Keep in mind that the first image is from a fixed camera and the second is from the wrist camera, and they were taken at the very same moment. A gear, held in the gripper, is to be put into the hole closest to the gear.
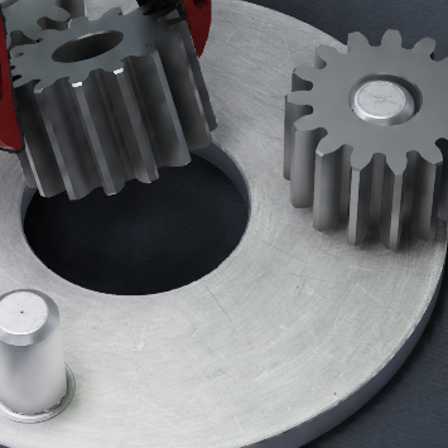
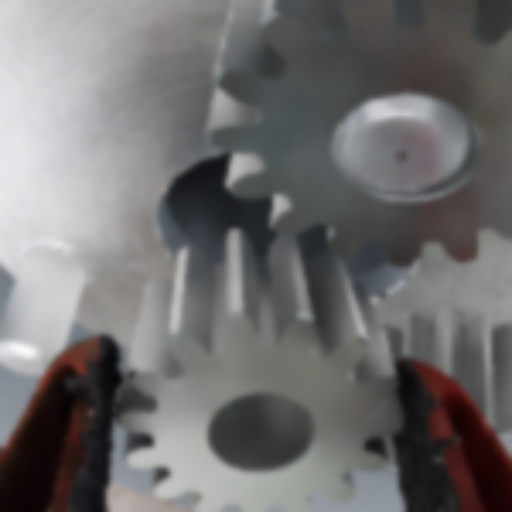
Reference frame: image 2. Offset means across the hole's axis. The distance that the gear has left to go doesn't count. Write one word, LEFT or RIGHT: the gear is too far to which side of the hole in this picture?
LEFT
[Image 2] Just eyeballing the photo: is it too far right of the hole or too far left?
It's too far left.
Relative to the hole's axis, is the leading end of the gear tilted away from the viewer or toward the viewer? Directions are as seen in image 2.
Away
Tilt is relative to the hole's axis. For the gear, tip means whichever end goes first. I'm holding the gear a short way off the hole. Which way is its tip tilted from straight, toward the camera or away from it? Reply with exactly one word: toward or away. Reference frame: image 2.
away
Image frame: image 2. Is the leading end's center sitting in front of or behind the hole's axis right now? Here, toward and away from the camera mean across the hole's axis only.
Behind
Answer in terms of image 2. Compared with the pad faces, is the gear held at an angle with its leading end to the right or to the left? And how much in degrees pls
0.4° right
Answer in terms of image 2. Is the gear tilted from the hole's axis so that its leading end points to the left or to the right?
Left
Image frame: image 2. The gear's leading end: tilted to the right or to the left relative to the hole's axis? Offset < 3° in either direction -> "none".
Left
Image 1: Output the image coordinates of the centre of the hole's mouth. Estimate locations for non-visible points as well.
(134, 203)
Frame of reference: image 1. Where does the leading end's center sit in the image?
(121, 153)
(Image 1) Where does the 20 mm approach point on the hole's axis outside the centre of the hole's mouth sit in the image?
(130, 143)
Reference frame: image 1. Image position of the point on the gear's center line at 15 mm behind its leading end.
(101, 90)
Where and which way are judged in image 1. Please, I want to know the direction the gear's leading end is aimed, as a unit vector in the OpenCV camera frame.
[0.29, 0.88, 0.38]
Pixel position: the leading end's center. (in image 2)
(255, 336)
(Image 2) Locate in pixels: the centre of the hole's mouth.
(288, 242)
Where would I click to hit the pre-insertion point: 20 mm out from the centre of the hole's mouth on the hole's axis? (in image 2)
(276, 334)
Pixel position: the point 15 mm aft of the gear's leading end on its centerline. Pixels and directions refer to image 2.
(258, 391)
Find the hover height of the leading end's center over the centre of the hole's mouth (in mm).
21
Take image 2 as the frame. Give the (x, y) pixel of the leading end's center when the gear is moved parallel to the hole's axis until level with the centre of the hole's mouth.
(268, 242)
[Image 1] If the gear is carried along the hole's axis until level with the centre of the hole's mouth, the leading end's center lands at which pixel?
(125, 215)
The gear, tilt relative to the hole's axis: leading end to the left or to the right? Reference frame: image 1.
Right
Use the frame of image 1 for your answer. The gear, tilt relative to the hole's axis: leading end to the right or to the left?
Right
